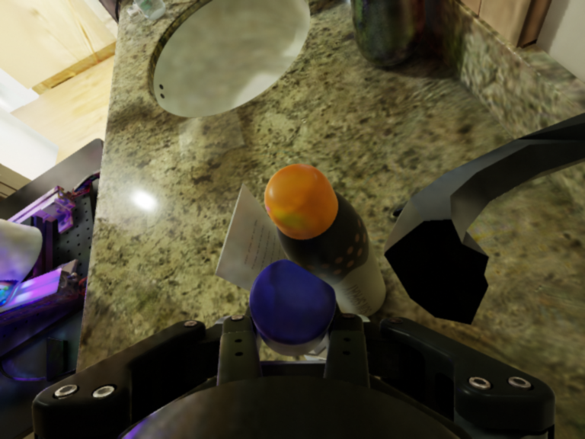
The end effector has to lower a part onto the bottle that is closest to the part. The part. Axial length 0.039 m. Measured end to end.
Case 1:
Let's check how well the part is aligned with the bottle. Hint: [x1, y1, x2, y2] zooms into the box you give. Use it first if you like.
[210, 230, 380, 400]
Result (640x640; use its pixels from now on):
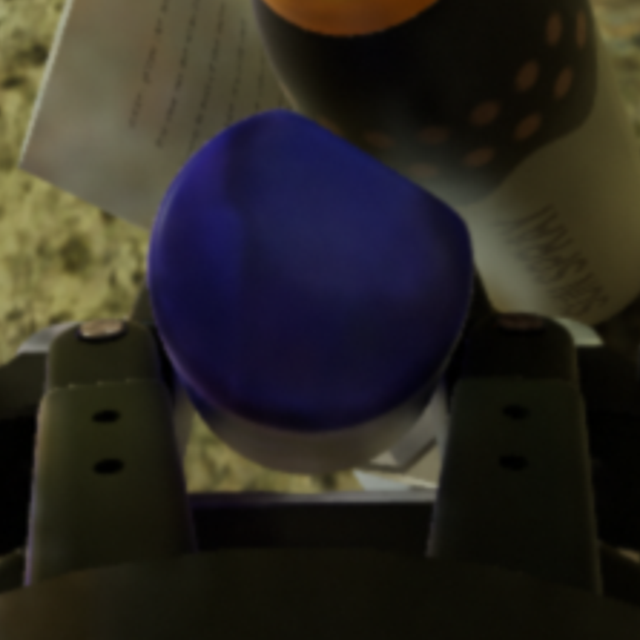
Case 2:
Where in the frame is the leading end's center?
[310, 329]
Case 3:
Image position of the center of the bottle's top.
[382, 393]
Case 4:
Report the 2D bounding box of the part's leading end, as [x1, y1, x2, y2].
[176, 199, 445, 474]
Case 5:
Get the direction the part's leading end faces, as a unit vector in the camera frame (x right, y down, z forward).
[0.00, 0.48, 0.88]
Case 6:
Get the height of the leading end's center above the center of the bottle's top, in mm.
34.3 mm
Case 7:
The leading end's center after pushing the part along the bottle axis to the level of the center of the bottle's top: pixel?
[380, 369]
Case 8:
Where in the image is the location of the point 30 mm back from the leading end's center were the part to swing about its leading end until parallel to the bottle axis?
[224, 280]
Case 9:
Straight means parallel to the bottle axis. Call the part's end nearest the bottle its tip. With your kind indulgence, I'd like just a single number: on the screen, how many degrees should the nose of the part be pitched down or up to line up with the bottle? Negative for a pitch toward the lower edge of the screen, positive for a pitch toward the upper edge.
+9°
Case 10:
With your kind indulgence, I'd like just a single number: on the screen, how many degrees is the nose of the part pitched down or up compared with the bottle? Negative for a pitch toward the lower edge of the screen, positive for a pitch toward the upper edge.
-9°
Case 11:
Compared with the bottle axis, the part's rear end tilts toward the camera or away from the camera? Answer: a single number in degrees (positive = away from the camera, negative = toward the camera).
-16
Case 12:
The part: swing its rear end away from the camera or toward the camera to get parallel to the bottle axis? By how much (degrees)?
away, 16 deg
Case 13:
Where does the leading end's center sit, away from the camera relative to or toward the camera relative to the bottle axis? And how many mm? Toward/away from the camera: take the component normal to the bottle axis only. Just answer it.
away, 1.9 mm
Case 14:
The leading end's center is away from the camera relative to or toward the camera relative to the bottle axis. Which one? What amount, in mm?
away, 1.9 mm
